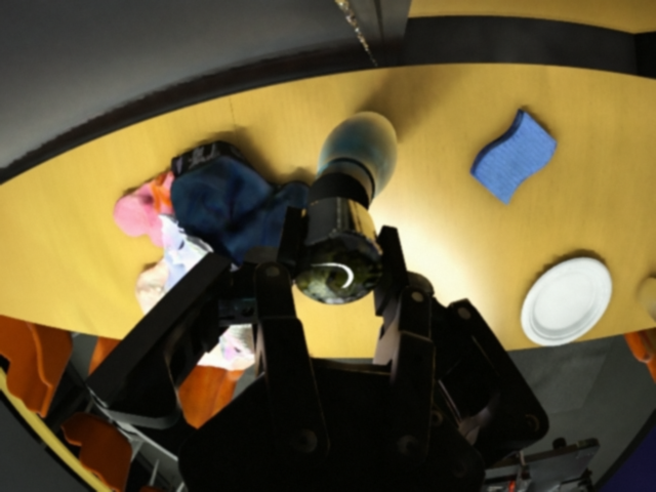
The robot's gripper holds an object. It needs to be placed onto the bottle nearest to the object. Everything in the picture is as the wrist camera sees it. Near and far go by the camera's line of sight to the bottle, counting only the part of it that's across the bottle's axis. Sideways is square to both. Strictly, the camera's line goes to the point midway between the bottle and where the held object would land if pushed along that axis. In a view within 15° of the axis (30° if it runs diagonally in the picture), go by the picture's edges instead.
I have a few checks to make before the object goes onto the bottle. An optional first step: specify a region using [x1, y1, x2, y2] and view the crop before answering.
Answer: [220, 120, 410, 310]
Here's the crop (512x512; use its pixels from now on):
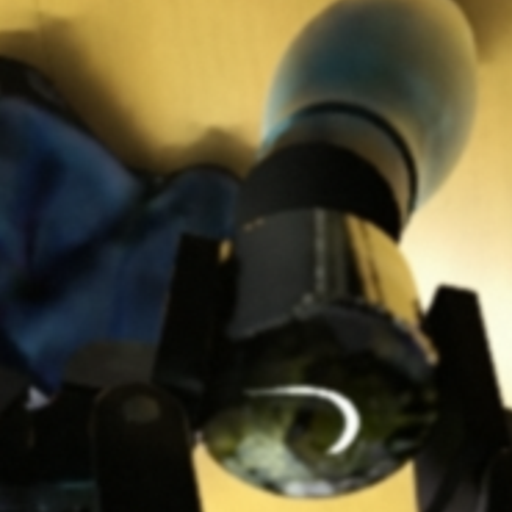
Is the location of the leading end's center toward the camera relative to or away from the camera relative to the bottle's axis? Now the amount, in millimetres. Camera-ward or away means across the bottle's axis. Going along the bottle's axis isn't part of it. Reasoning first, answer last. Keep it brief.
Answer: Leading end at (307, 306), bottle at (315, 225)
Gap along the axis ≈ 21.3 mm
Pushed straight on, it lands at (324, 263)
Its miss has a component of 31.1 px away from the camera
Scale that way ≈ 4.73 px/mm
Offset = 31.1 / 4.73 = 6.6 mm
Final answer: Away, 6.6 mm
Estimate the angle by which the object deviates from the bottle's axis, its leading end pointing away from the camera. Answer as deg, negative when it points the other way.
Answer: -3
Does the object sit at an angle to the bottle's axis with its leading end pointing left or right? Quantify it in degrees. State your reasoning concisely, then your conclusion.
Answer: Leading end at (307, 306)
30 mm back along its center line: (319, 413)
If it were straight, that would be at (274, 388)
The difference has a component of 51.5 px right
At about 6.73 px/mm, that's 51.5 / 6.73 = 7.7 mm
Its rear end leans asin(7.7 / 30) = 15° that way, so its leading end points left
Final answer: Left, 15°
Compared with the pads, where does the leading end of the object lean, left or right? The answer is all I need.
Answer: Left
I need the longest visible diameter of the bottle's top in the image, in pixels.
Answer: 172 px
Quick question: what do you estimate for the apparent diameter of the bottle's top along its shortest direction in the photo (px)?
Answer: 159 px
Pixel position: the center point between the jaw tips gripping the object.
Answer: (313, 304)
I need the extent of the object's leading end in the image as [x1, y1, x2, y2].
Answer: [196, 207, 416, 393]
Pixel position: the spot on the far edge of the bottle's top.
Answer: (285, 297)
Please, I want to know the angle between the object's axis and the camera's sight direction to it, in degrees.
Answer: 32°
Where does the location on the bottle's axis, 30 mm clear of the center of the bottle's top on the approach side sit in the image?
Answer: (288, 283)
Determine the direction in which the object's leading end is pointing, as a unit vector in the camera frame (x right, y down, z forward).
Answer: [-0.05, -0.56, 0.82]
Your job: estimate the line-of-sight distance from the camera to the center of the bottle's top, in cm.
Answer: 17.7 cm
